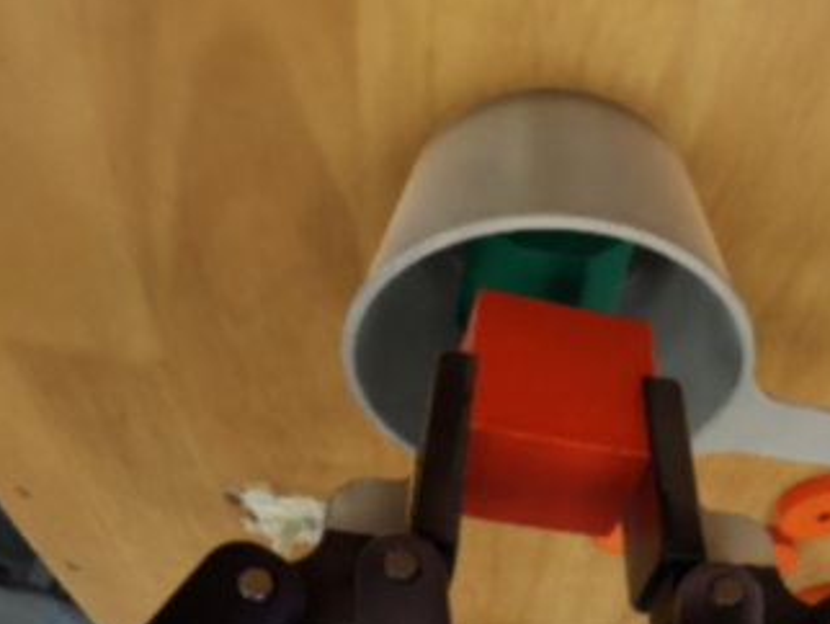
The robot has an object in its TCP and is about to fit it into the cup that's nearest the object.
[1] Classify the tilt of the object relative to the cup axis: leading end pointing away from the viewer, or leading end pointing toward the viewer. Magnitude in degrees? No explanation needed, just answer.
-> away, 1 degree
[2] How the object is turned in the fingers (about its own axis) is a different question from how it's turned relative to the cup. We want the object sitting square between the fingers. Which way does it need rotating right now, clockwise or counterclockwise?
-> It needs rotating counterclockwise, by 5°.
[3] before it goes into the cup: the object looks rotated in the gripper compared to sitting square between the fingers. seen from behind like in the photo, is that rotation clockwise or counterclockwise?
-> clockwise
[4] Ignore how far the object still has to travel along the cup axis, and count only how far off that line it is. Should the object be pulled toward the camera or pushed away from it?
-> pushed
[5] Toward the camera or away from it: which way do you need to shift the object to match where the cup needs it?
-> Away
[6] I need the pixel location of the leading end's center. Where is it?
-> [547, 351]
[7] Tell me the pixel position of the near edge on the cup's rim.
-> [549, 229]
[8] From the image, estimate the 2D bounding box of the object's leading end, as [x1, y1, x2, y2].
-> [451, 284, 652, 408]
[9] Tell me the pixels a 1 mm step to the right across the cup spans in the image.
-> 4.8
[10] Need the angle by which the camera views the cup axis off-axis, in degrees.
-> 50 degrees
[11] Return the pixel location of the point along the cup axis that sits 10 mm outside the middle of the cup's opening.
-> [547, 418]
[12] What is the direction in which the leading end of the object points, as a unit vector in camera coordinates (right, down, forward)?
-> [-0.01, -0.57, 0.82]
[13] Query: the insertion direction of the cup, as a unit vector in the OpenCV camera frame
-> [-0.01, -0.58, 0.81]
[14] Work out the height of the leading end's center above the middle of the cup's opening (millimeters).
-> 1 mm
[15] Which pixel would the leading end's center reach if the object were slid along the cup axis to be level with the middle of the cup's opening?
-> [547, 347]
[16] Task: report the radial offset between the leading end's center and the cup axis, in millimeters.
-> 10 mm
